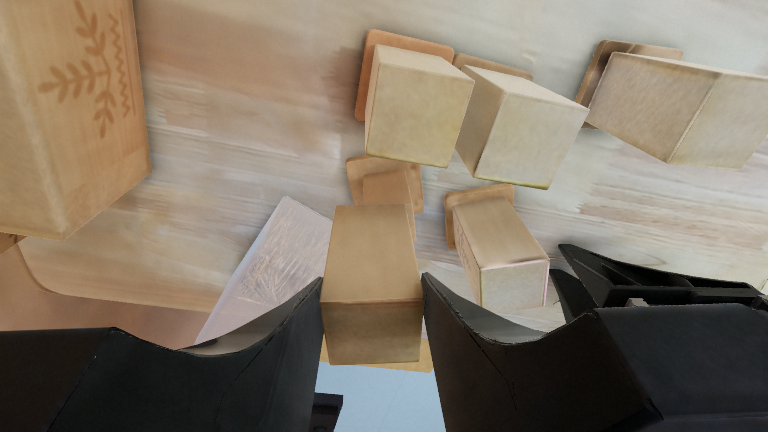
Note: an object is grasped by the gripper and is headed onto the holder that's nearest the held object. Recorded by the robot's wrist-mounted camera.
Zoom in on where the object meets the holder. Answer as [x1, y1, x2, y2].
[280, 130, 530, 380]
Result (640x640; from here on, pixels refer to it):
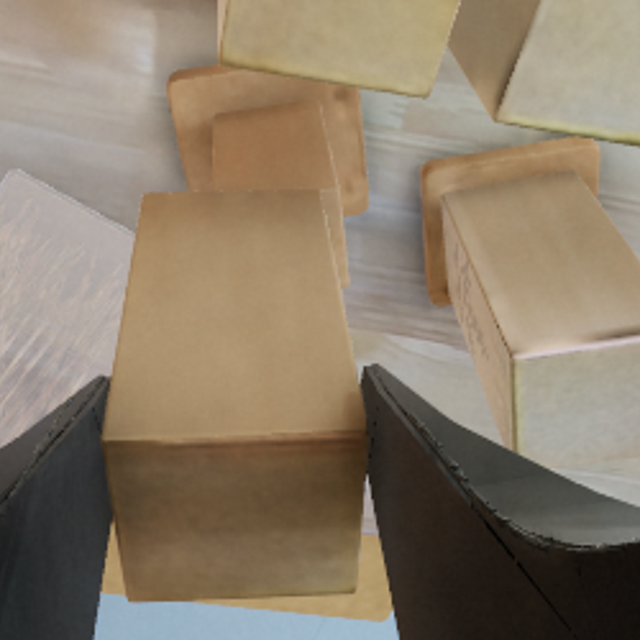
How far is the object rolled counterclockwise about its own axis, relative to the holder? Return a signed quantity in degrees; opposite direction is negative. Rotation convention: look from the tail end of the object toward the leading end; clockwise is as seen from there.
-7.6
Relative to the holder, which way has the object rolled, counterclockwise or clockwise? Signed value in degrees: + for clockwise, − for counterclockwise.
7.6
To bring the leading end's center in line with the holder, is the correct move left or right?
Right
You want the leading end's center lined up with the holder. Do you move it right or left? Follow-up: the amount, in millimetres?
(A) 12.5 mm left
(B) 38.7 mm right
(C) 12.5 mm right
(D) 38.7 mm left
C
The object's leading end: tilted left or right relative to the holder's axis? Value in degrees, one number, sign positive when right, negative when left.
-0.1
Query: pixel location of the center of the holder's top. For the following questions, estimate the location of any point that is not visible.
(283, 248)
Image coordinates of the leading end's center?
(234, 264)
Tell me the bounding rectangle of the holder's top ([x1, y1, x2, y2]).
[209, 187, 351, 305]
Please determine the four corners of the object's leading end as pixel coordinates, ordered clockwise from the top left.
(141, 192), (321, 186), (317, 328), (155, 334)
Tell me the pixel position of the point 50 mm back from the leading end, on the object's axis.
(237, 408)
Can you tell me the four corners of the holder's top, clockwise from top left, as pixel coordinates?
(209, 205), (340, 187), (351, 288), (230, 305)
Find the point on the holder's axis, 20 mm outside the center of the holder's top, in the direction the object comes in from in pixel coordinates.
(288, 298)
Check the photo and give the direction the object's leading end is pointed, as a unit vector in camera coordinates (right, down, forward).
[-0.05, -0.52, 0.85]
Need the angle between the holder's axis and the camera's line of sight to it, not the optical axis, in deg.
35.0°
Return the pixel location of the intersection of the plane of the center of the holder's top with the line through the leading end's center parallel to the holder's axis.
(234, 257)
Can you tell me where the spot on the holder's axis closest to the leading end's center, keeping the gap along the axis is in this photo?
(284, 256)
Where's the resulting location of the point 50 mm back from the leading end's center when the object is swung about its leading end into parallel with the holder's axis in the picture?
(237, 412)
